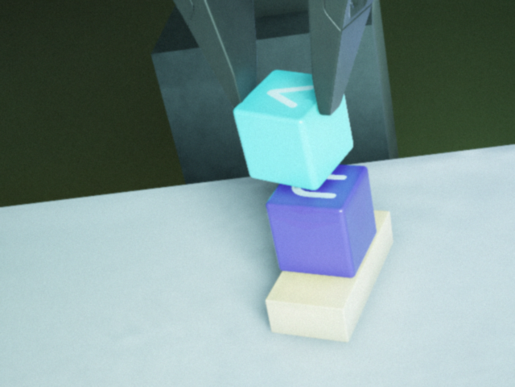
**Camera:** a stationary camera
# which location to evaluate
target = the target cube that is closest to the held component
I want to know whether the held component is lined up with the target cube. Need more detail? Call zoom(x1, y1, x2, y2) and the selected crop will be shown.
zoom(210, 40, 410, 240)
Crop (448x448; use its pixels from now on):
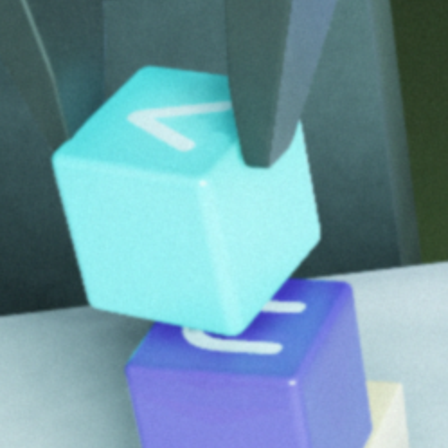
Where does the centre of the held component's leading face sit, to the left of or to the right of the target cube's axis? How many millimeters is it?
left, 3.7 mm
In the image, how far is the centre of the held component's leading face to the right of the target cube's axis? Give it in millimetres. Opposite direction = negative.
-3.7
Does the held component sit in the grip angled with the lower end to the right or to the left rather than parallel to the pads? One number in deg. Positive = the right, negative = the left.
1
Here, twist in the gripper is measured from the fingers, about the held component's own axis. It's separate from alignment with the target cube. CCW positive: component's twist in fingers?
-8°
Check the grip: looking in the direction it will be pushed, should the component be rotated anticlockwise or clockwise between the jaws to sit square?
It should be rotated anticlockwise between the jaws.
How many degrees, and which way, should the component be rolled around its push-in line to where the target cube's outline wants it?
11° counterclockwise.
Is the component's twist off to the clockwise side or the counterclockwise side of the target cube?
clockwise
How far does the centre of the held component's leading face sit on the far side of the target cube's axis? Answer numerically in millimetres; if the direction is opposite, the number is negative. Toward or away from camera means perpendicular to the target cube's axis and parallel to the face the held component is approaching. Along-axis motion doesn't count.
13.8
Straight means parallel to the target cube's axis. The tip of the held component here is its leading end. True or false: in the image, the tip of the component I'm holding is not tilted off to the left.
True
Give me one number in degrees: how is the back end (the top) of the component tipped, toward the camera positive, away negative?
+4°
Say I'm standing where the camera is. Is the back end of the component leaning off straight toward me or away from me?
Toward
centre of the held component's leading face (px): (206, 273)
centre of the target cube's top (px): (238, 322)
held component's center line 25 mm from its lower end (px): (177, 143)
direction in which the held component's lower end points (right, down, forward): [0.21, 0.79, 0.58]
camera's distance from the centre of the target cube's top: 32.4 cm
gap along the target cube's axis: 1.9 mm
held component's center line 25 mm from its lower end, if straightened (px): (180, 136)
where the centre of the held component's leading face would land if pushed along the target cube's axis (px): (208, 283)
